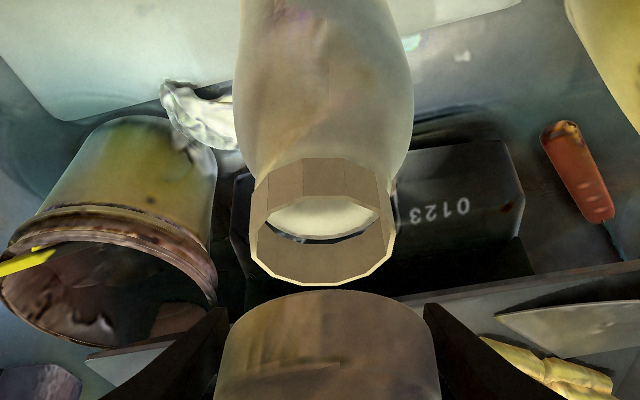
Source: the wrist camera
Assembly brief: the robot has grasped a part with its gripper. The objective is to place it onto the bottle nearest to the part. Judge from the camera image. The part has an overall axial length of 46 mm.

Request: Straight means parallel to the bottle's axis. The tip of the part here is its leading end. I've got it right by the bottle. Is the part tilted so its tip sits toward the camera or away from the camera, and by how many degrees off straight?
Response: Tip away from the camera, 5°

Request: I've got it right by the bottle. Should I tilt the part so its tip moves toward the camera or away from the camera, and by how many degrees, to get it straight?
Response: Tip toward the camera, 5°

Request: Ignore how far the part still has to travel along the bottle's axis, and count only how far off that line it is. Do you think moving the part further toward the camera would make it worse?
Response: Yes
